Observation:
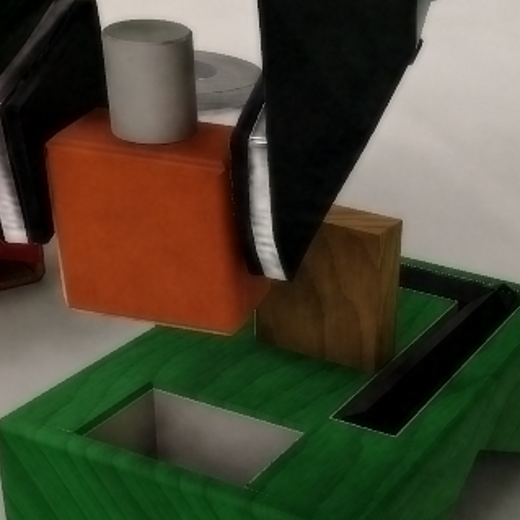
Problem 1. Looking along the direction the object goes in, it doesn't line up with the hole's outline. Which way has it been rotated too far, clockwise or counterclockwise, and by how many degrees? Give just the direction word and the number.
counterclockwise 12
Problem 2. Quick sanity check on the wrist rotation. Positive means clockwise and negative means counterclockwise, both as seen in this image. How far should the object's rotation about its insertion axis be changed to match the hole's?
12°
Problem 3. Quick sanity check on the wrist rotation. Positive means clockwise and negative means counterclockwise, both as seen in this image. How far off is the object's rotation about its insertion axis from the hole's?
-12°
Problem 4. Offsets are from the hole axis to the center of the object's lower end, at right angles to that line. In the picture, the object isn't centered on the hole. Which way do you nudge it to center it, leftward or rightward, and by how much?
Rightward, 2.5 mm
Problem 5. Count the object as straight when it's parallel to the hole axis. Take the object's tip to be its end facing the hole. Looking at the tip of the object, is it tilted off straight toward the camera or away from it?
Away
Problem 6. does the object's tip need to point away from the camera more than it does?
no
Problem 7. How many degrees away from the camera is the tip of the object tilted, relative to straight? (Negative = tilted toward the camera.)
4°
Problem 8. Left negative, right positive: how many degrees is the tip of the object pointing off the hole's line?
2°
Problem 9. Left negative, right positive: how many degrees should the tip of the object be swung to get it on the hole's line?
-2°
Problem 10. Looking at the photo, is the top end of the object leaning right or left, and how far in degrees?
Left, 2°
